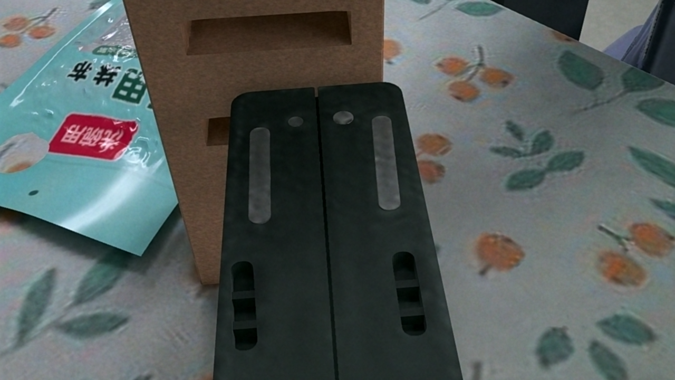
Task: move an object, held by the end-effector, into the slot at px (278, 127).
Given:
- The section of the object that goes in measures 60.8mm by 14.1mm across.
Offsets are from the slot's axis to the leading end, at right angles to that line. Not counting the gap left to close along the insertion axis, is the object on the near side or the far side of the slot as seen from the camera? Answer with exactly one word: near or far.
near
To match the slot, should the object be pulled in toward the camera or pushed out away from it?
Pushed out
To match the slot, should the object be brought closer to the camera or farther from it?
Farther
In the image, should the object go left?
Yes
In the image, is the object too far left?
No
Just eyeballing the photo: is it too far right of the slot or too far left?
It's too far right.
